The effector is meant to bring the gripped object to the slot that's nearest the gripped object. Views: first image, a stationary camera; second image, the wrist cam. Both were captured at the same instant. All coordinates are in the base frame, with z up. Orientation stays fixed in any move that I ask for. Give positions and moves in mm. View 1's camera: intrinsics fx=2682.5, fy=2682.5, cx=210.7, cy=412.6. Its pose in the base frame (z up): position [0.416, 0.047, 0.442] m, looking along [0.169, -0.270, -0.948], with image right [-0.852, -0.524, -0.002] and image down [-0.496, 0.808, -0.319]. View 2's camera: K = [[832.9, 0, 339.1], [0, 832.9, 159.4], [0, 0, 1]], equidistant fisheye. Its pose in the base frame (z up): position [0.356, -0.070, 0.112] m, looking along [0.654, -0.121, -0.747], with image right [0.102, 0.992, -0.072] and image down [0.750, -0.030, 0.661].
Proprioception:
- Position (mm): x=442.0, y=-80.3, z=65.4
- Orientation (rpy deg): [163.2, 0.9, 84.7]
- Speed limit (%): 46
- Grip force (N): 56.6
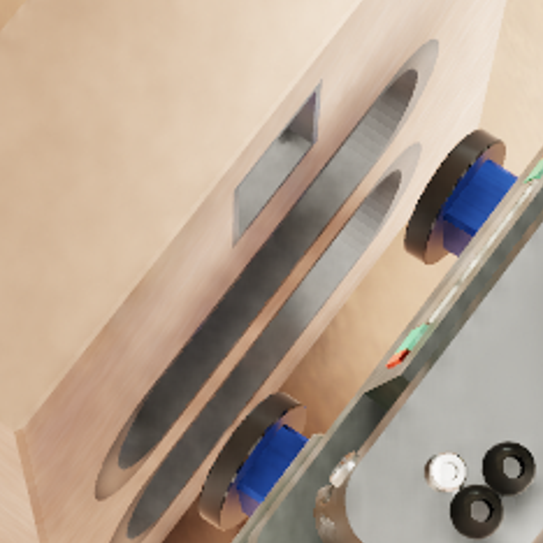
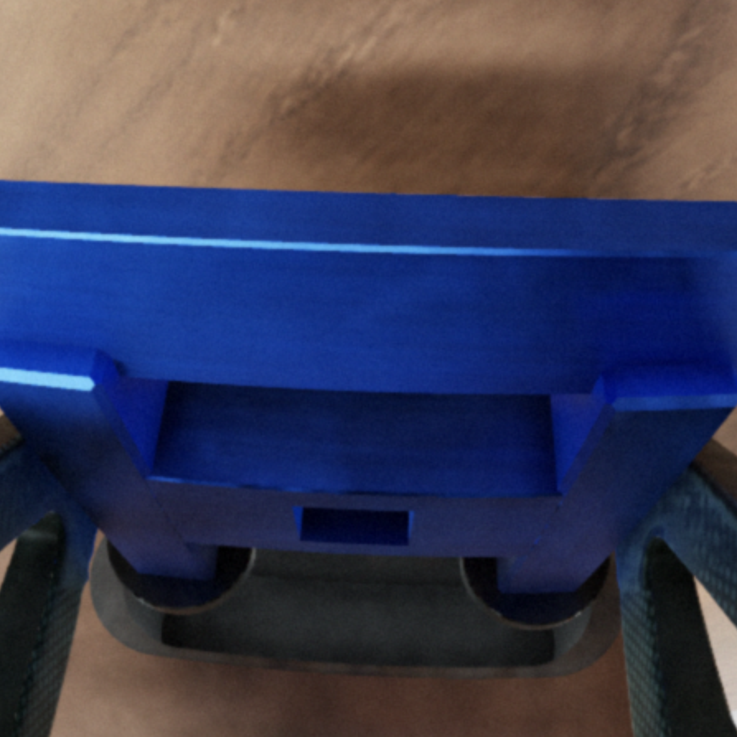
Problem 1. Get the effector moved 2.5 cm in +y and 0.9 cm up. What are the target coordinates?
x=442.0, y=-55.3, z=74.4
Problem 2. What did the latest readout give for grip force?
56.6 N
